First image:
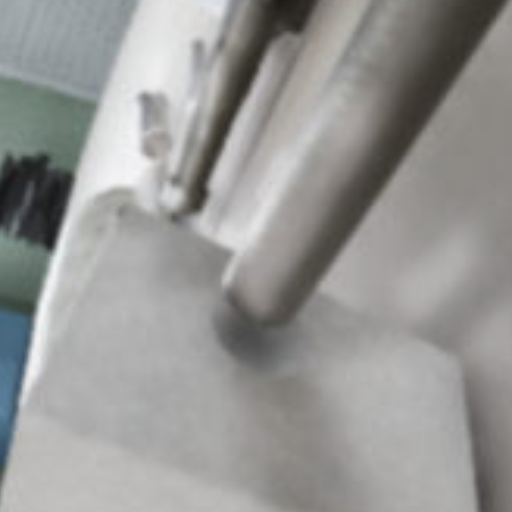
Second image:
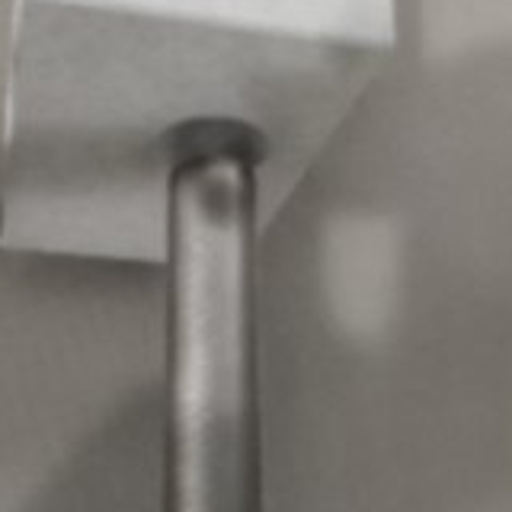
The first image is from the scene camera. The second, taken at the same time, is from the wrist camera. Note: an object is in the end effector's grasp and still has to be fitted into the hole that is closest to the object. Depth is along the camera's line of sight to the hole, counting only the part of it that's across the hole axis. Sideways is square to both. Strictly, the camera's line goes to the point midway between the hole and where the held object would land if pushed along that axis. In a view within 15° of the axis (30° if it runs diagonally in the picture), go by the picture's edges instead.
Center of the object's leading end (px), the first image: (259, 298)
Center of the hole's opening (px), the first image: (262, 329)
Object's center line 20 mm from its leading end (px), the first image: (329, 181)
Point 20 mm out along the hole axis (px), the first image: (338, 228)
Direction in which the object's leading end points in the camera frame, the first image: [-0.37, 0.61, 0.70]
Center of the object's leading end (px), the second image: (212, 176)
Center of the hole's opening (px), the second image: (211, 149)
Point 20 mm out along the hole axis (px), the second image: (212, 294)
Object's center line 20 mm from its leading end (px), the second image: (212, 325)
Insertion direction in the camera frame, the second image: [0.00, -0.95, 0.30]
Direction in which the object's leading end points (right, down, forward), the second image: [0.00, -0.93, 0.36]
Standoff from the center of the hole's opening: 6 mm
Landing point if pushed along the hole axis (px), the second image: (211, 135)
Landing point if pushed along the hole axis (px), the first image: (240, 324)

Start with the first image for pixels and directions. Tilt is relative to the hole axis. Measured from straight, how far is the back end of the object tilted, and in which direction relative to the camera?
2°, toward the camera

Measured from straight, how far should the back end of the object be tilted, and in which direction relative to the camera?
2°, away from the camera

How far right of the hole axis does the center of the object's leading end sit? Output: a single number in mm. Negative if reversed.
-3

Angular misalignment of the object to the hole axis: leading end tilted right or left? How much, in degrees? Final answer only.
3° right

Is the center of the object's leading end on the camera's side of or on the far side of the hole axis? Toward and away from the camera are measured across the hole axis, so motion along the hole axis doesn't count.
Camera's side

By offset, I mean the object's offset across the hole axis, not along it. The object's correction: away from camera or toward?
Away from the camera.
